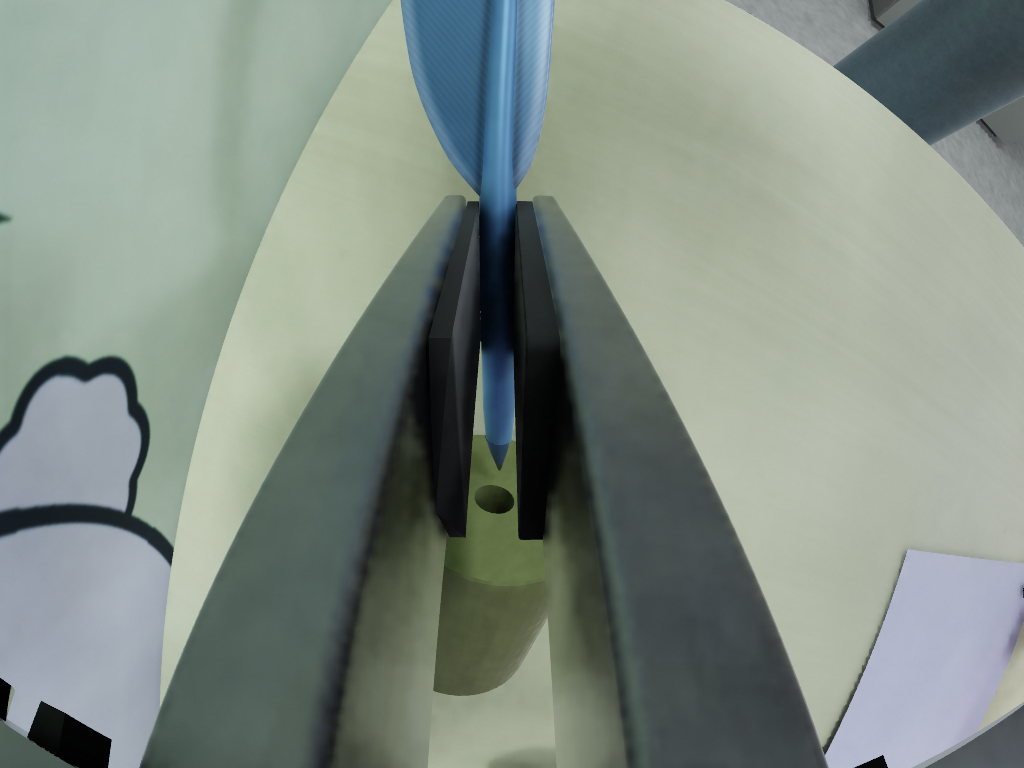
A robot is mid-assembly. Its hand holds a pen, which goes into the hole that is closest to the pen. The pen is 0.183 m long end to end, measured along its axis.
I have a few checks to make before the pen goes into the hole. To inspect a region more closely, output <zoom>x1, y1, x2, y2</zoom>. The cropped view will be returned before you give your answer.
<zoom>370, 370, 600, 600</zoom>
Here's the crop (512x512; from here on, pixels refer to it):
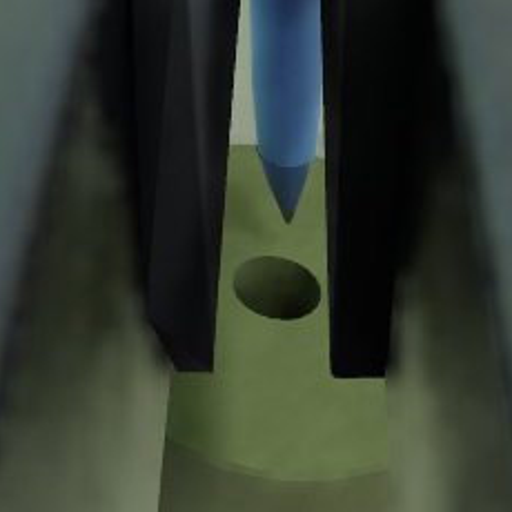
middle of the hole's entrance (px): (277, 287)
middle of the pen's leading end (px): (288, 222)
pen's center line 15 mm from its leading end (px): (285, 97)
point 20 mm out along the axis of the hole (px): (319, 135)
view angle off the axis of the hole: 45°
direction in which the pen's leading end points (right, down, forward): [0.01, 0.88, 0.47]
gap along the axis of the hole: 4.6 mm
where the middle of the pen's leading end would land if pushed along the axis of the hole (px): (279, 253)
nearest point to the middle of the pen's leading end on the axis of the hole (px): (285, 255)
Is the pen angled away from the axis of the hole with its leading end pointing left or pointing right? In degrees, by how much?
13° right
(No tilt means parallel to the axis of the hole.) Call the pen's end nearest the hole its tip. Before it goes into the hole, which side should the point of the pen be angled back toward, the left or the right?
It should be angled back toward the left.
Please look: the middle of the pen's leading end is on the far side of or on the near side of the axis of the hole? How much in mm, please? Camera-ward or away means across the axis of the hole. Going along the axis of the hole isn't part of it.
4.9 mm to the far side
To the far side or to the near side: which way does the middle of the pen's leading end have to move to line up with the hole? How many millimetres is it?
4.9 mm to the near side
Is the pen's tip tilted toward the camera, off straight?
Yes.
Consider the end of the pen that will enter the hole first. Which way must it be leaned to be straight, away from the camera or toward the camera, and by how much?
Away from the camera, 2°
